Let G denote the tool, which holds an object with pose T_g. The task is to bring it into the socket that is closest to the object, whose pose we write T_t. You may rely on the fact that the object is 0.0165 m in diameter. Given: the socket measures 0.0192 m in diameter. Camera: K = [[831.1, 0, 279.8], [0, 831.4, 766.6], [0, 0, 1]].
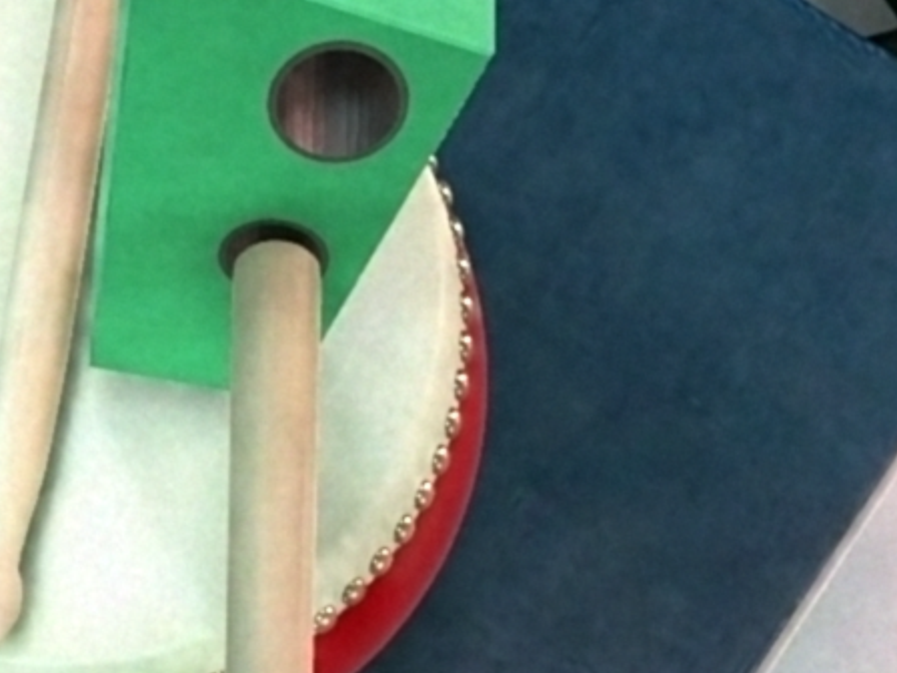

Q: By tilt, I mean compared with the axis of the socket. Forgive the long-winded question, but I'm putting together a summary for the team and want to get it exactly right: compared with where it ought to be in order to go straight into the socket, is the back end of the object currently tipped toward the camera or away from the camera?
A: Away
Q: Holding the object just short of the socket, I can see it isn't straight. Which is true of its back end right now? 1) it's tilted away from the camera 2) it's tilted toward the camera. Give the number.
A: 1
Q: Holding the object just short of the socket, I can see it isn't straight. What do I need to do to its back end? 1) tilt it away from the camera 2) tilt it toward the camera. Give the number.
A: 2
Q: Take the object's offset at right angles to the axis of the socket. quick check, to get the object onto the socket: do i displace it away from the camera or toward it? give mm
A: away from the camera, 7.7 mm
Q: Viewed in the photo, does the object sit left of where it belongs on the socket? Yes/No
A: No
